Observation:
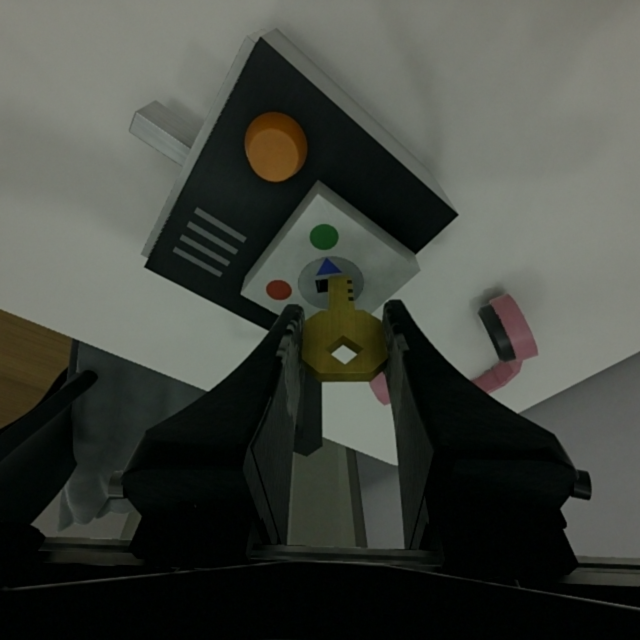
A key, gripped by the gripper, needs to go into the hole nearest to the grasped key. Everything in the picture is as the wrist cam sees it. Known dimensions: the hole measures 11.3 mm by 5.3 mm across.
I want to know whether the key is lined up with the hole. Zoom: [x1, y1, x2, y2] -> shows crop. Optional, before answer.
[270, 220, 380, 330]
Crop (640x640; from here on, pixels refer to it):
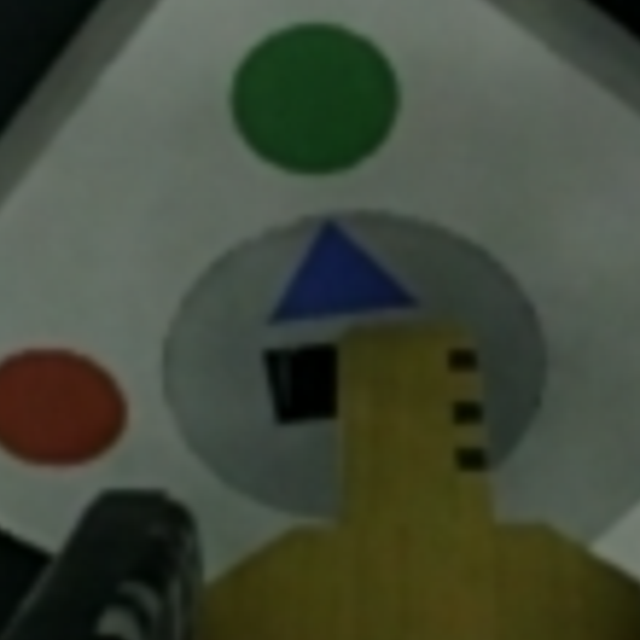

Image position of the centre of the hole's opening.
[353, 378]

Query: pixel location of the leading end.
[404, 332]

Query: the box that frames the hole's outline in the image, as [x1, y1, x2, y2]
[271, 336, 434, 418]

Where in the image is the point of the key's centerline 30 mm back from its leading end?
[421, 613]

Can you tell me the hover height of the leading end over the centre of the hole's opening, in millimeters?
5.4 mm

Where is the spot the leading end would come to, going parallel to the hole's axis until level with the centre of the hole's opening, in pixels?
[401, 290]

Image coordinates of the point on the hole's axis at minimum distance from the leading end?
[355, 420]

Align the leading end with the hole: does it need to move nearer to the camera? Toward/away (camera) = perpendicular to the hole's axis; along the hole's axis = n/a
no

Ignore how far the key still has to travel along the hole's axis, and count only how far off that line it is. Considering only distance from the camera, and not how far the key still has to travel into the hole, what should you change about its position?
Move it farther from the camera

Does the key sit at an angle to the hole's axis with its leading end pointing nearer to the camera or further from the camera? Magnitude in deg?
nearer, 0.5°

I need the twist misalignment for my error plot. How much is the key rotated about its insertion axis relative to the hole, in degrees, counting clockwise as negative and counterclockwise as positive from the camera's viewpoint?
-7.1°

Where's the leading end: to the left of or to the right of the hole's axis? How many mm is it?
right, 4.0 mm

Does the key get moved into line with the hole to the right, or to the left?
left
